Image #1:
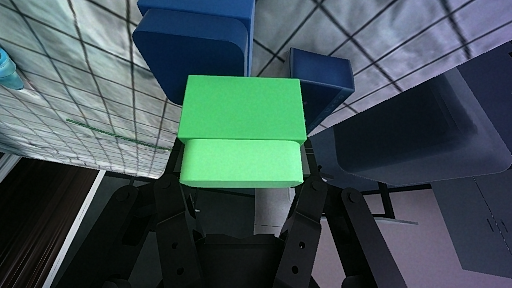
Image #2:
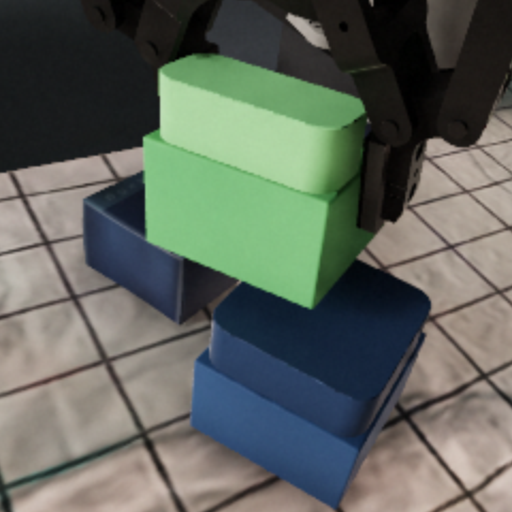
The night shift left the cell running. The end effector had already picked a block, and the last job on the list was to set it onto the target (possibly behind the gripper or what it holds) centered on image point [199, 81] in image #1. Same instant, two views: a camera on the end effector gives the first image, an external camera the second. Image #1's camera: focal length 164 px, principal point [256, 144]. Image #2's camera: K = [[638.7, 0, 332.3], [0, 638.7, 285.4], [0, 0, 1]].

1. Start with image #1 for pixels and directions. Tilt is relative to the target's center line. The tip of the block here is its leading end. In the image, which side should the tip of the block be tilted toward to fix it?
Right
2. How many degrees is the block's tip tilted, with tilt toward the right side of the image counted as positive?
-6°
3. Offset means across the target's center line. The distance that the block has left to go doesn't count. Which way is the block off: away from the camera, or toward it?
away
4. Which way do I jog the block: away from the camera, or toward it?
toward
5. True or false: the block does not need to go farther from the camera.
True
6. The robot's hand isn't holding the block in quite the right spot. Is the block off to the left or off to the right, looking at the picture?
It's off to the right.
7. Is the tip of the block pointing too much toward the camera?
Yes
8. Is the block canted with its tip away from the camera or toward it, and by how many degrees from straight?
Tip toward the camera, 3°
